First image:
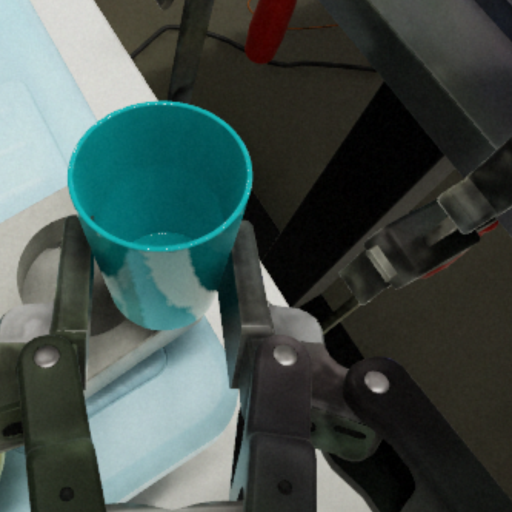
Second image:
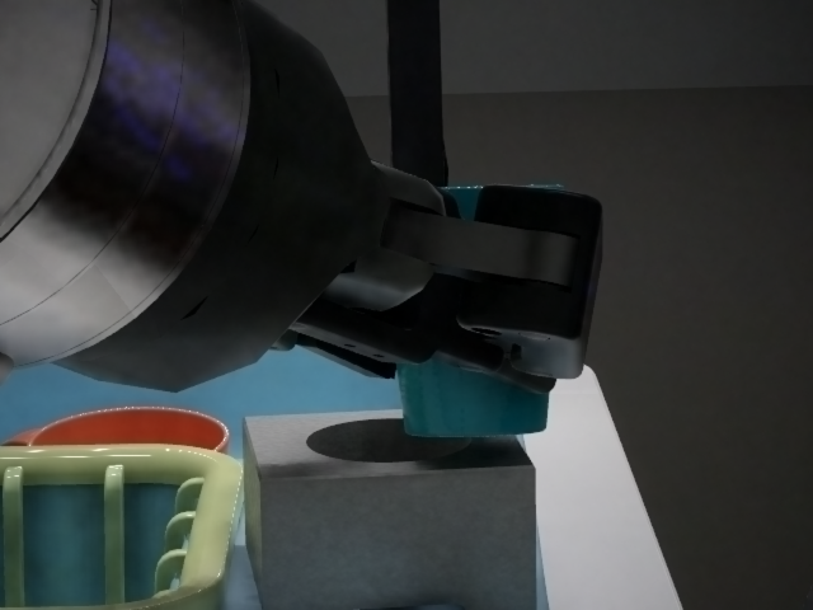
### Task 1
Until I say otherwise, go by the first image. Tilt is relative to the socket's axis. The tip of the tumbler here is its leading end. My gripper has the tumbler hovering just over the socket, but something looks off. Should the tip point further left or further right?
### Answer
Further left.

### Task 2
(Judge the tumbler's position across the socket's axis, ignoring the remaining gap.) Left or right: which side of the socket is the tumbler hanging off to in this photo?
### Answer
right

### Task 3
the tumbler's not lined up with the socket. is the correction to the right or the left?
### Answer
to the left

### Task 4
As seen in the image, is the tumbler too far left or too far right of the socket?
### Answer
Too far right

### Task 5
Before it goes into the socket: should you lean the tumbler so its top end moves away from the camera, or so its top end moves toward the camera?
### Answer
toward

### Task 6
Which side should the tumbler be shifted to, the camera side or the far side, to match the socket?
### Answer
The far side, 1.1 mm.

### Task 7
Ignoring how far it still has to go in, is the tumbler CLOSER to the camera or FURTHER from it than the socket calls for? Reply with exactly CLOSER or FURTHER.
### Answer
CLOSER
